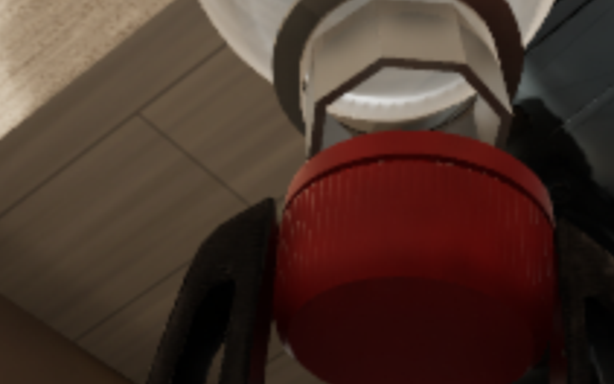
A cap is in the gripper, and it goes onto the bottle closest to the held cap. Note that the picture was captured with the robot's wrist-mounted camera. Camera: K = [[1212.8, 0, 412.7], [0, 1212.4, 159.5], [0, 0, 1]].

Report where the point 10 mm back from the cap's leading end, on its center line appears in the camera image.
(414,290)
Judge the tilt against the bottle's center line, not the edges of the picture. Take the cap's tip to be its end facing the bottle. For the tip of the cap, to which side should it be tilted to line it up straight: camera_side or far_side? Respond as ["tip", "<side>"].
["tip", "far_side"]
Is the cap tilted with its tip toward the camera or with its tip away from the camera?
It's tilted 12° with its tip toward the camera.
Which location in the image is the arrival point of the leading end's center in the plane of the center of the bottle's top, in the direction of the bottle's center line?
(410,153)
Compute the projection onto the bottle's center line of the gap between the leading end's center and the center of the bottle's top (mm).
11.8
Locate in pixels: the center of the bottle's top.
(409,141)
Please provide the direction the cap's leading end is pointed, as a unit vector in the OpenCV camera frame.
[0.06, -0.77, 0.63]
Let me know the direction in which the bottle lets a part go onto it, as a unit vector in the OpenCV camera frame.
[-0.09, -0.62, 0.78]
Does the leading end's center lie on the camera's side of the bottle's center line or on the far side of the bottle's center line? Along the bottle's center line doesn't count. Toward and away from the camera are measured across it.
far side
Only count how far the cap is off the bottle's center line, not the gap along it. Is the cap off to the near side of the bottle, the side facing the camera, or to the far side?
far
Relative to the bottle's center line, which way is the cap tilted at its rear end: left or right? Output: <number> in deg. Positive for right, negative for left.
-9
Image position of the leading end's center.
(418,217)
